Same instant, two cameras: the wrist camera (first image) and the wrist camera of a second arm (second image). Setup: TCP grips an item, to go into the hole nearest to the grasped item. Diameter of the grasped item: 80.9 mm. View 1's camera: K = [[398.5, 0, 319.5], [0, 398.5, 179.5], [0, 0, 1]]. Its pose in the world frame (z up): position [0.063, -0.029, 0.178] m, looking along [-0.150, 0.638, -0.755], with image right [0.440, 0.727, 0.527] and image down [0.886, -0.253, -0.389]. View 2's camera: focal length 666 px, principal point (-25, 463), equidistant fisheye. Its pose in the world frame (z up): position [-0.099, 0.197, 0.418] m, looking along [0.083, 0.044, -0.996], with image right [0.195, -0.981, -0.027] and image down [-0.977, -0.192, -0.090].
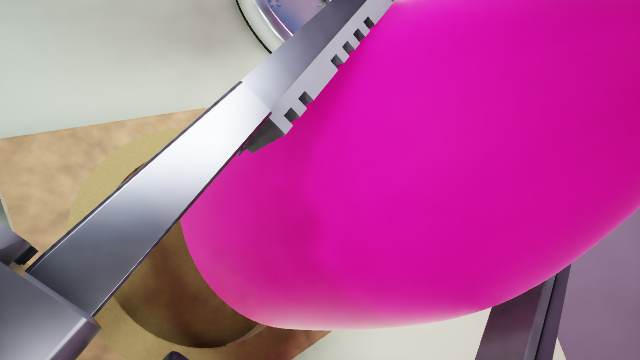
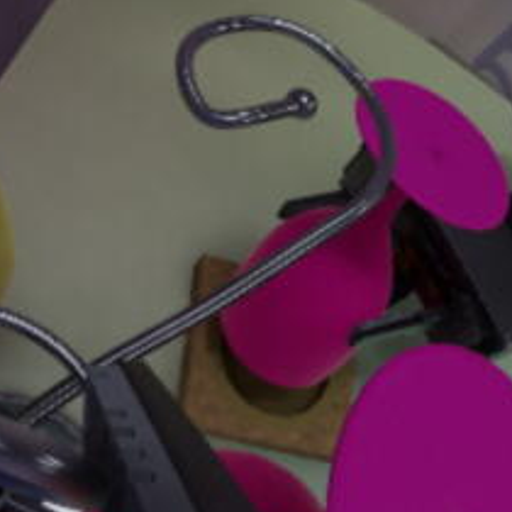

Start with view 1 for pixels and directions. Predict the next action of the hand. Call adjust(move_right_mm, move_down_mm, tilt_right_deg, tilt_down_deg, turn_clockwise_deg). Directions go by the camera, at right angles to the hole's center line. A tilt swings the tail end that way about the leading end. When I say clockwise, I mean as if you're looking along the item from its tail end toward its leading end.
adjust(-15.4, 3.4, -5, -7, 0)
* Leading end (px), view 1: (294, 205)
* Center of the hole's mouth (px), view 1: (213, 238)
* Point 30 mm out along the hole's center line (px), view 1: (241, 214)
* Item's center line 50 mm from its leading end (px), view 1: (402, 165)
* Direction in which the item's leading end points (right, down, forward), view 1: [-0.59, 0.25, 0.76]
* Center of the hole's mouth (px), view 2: (277, 354)
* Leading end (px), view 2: (282, 324)
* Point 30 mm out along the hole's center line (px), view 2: (297, 342)
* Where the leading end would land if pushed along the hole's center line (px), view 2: (258, 341)
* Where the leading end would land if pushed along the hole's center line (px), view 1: (249, 237)

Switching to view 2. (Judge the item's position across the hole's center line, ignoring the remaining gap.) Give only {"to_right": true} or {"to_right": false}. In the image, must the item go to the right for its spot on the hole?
{"to_right": true}

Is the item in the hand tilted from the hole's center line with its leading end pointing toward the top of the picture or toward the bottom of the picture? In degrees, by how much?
Down, 9 deg
